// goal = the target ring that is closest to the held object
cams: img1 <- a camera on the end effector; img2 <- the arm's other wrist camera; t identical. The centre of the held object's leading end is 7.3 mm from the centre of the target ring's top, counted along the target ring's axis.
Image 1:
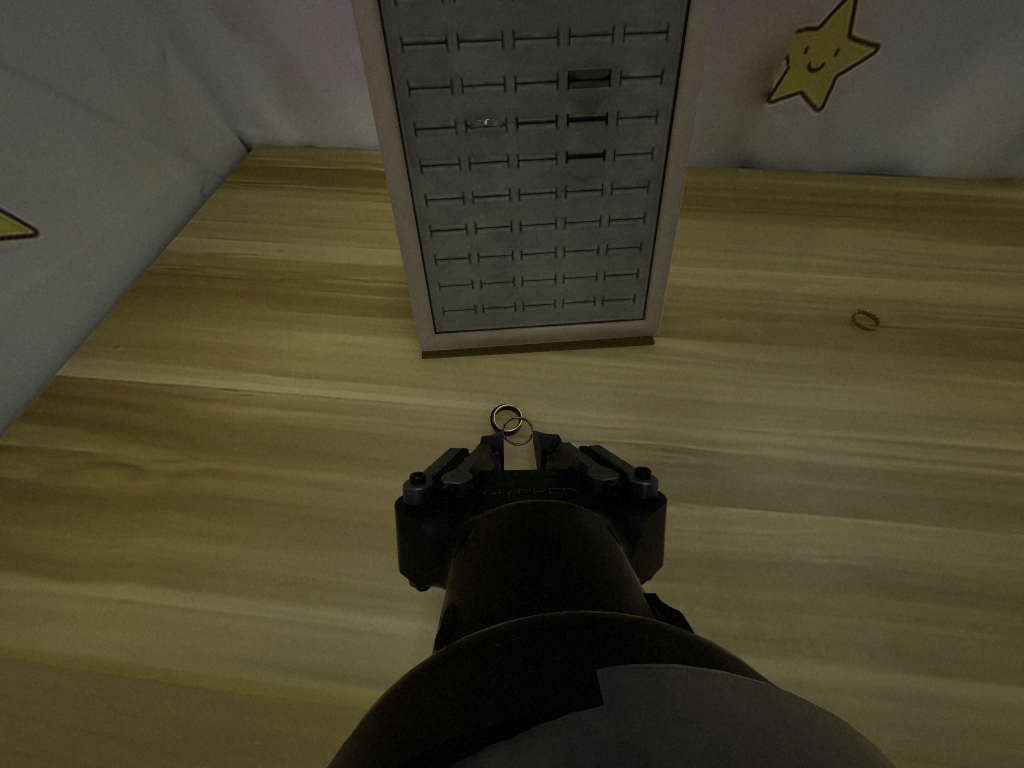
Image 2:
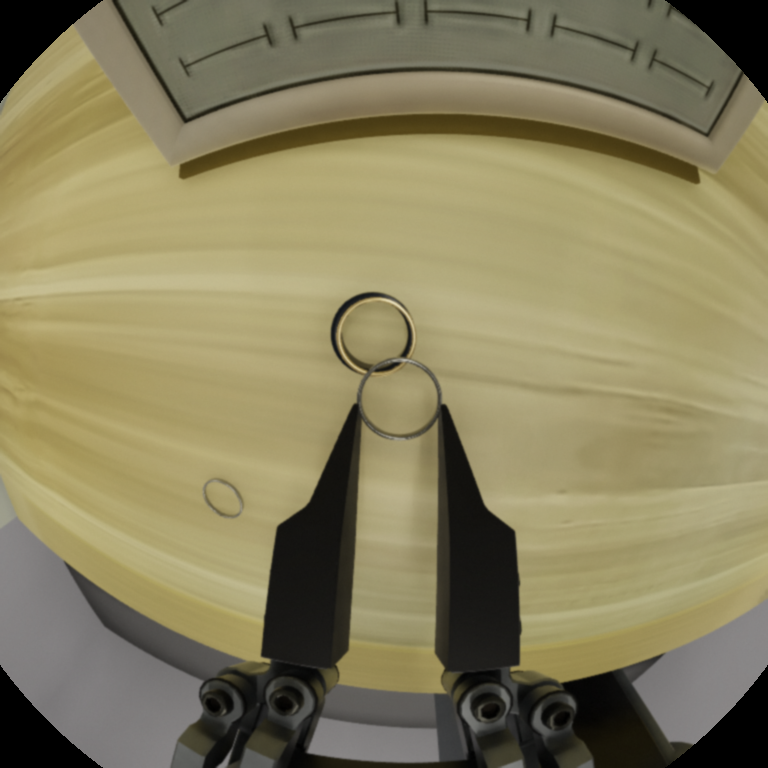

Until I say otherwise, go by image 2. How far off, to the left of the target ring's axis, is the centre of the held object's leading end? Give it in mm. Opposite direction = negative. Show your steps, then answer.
Leading end at (399, 398), target ring at (375, 337)
Gap along the axis ≈ 7.3 mm
Pushed straight on, it lands at (400, 390)
Its miss has a component of 24.7 px to the right
Scale that way ≈ 3.75 px/mm
Offset = 24.7 / 3.75 = 6.6 mm
Answer: -6.6
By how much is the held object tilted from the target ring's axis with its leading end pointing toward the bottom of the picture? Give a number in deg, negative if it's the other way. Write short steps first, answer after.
Leading end at (399, 398)
10 mm back along its center line: (398, 409)
If it were straight, that would be at (398, 412)
The difference has a component of 2.3 px toward the top of the picture
At about 4.27 px/mm, that's 2.3 / 4.27 = 0.5 mm
Its rear end leans asin(0.5 / 10) = 3° that way, so its leading end points toward the bottom of the picture
Answer: 3
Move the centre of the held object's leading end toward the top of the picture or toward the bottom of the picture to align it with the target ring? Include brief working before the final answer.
Leading end at (399, 398), target ring at (375, 337)
Gap along the axis ≈ 7.3 mm
Pushed straight on, it lands at (400, 390)
Its miss has a component of 52.3 px toward the bottom of the picture
Scale that way ≈ 3.68 px/mm
Offset = 52.3 / 3.68 = 14.2 mm
Answer: up
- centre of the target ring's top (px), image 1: (507, 417)
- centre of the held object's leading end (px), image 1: (517, 431)
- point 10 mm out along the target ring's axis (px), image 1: (507, 411)
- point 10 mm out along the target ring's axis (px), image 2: (371, 342)
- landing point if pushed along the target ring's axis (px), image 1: (517, 435)
